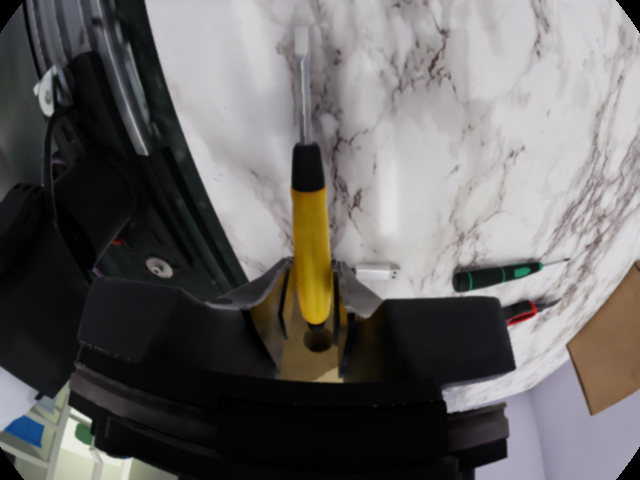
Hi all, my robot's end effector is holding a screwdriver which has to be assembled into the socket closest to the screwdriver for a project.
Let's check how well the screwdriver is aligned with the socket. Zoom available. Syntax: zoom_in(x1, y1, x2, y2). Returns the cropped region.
zoom_in(250, 240, 380, 370)
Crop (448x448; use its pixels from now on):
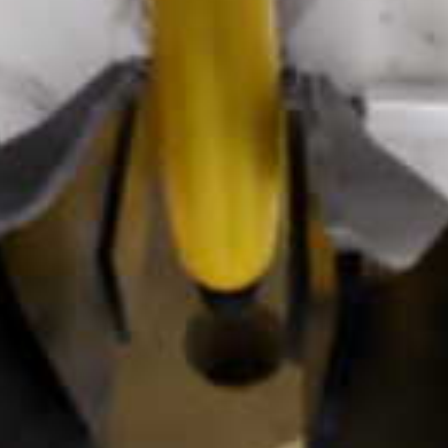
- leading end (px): [229, 301]
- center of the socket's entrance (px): [235, 340]
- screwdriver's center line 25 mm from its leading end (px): [224, 220]
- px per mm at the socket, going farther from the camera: 4.0
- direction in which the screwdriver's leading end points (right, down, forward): [0.03, 0.82, 0.57]
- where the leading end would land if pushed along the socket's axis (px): [234, 339]
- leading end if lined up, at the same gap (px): [230, 302]
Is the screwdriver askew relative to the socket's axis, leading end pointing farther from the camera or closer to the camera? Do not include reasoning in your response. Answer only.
closer
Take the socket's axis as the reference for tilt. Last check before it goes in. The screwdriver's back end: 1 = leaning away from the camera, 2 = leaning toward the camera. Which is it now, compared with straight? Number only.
1
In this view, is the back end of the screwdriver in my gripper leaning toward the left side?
No
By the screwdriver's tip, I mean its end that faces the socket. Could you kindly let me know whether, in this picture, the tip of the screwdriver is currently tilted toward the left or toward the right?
The tip is tilted toward the left.
